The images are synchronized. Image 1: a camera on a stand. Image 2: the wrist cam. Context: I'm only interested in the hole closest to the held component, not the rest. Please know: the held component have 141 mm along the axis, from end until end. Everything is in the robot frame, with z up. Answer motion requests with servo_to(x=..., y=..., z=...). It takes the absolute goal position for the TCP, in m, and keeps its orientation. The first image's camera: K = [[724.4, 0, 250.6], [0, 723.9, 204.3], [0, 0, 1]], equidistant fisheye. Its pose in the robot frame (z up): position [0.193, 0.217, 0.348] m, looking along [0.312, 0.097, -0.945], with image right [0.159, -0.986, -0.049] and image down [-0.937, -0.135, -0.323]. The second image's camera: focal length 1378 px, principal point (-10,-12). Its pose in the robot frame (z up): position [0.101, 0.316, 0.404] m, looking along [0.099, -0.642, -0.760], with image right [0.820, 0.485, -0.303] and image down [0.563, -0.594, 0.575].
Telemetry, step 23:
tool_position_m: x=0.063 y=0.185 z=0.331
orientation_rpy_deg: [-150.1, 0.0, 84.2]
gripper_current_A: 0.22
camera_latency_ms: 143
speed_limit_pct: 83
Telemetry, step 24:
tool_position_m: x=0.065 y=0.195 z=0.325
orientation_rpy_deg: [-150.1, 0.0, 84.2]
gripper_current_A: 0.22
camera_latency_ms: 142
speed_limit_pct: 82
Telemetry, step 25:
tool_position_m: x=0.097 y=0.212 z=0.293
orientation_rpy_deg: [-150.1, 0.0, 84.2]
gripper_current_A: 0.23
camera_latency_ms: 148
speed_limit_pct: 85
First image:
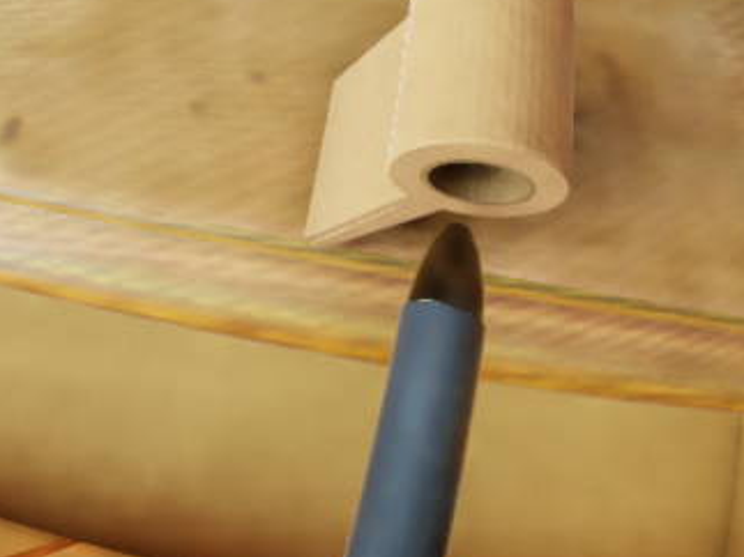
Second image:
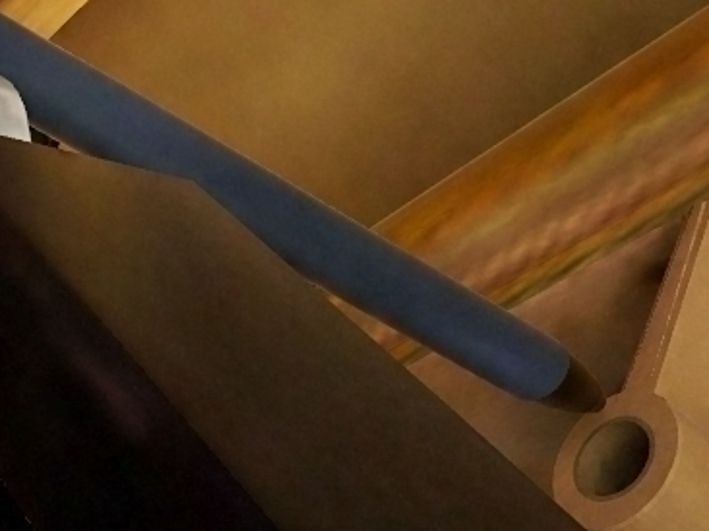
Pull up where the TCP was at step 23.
x=0.063 y=0.185 z=0.331

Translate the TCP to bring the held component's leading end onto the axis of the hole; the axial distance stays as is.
servo_to(x=0.097, y=0.211, z=0.300)

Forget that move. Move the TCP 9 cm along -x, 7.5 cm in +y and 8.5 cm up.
servo_to(x=0.007, y=0.287, z=0.378)

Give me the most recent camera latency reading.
148 ms
